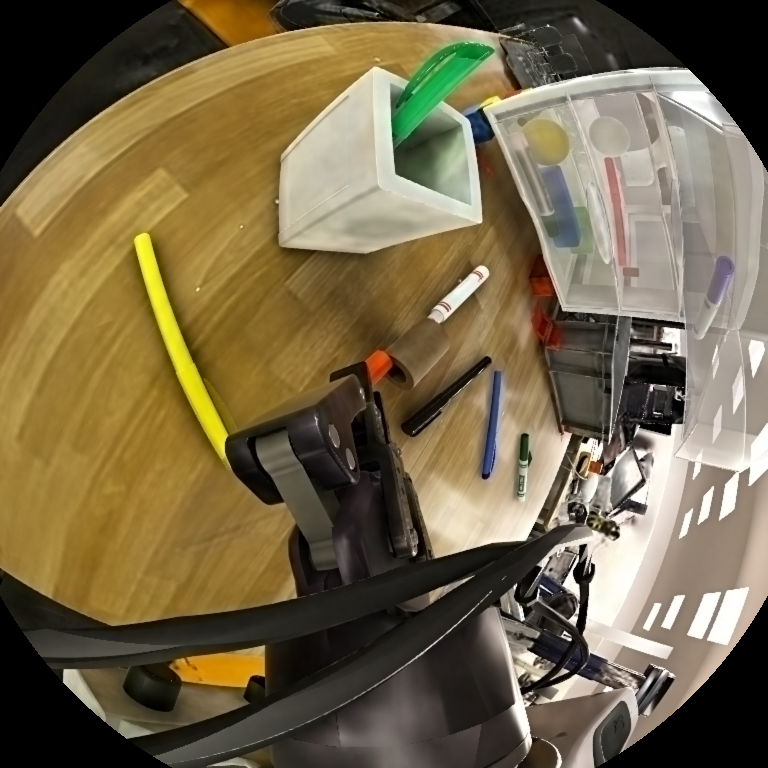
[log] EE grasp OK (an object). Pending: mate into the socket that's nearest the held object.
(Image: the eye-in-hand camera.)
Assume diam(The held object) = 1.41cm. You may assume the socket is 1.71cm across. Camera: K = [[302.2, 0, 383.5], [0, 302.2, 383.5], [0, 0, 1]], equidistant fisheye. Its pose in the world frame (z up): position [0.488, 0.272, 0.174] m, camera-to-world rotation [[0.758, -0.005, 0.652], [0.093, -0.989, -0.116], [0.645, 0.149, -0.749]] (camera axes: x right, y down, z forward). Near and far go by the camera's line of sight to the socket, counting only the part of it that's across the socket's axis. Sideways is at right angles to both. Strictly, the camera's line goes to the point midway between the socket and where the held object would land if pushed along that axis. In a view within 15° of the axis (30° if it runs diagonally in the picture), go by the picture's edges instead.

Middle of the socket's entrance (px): (395, 372)
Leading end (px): (384, 359)
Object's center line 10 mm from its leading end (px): (373, 368)
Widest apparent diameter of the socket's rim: 27 px
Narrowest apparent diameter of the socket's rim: 13 px
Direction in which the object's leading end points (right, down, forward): [0.64, -0.64, 0.42]
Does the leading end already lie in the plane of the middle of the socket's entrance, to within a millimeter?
Yes
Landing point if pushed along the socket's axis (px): (384, 358)
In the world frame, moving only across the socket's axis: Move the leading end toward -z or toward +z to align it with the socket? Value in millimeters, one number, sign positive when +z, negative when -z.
4.0
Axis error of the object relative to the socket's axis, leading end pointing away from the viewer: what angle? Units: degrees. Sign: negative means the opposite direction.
0
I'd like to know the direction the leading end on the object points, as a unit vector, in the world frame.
[0.77, 0.64, 0.00]
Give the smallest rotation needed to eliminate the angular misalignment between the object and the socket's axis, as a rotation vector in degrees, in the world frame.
[0, 0, 0]
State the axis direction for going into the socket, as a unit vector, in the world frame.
[0.76, 0.65, 0.00]
